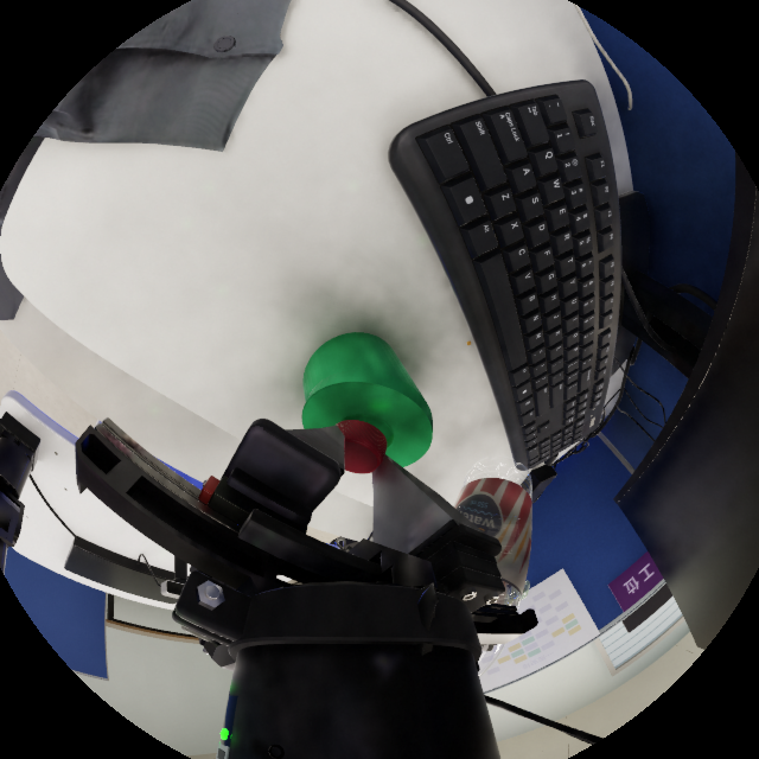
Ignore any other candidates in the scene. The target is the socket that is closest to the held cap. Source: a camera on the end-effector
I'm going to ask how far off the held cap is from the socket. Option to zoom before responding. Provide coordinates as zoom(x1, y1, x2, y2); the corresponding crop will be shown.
zoom(310, 370, 430, 490)
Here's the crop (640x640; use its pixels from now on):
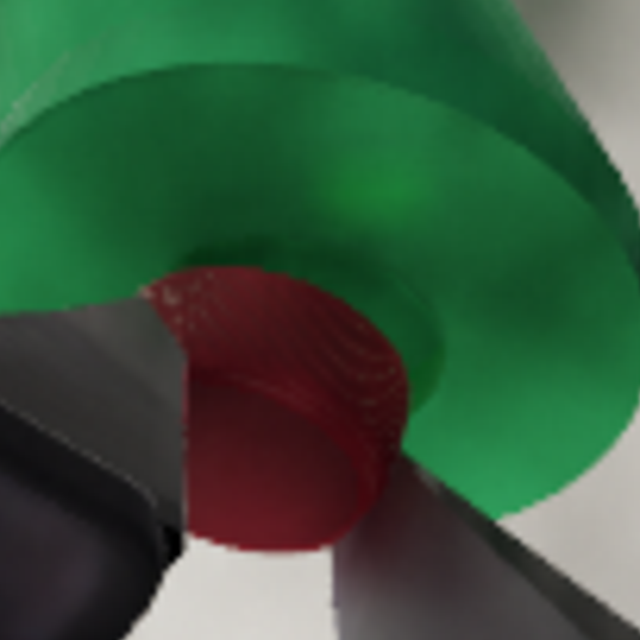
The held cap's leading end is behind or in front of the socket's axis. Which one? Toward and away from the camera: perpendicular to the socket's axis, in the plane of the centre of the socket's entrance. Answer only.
In front
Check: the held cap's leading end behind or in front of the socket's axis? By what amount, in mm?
9 mm in front
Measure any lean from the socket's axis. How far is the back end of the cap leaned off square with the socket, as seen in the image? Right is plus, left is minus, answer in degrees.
-3°
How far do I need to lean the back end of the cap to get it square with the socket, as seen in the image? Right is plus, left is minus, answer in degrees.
3°
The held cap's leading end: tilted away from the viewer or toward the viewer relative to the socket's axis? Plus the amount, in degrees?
1 degree away
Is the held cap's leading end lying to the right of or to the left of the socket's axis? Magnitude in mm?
3 mm left
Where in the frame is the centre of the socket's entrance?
(294, 344)
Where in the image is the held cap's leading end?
(261, 376)
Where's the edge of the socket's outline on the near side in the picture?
(319, 242)
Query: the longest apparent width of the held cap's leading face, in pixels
305
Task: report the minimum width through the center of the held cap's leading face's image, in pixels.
192
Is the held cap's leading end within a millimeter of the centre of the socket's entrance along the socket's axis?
No
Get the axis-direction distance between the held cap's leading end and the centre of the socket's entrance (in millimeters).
13
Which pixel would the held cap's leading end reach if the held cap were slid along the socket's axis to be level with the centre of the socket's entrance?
(283, 285)
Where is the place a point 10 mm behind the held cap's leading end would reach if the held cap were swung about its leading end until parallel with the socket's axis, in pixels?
(242, 455)
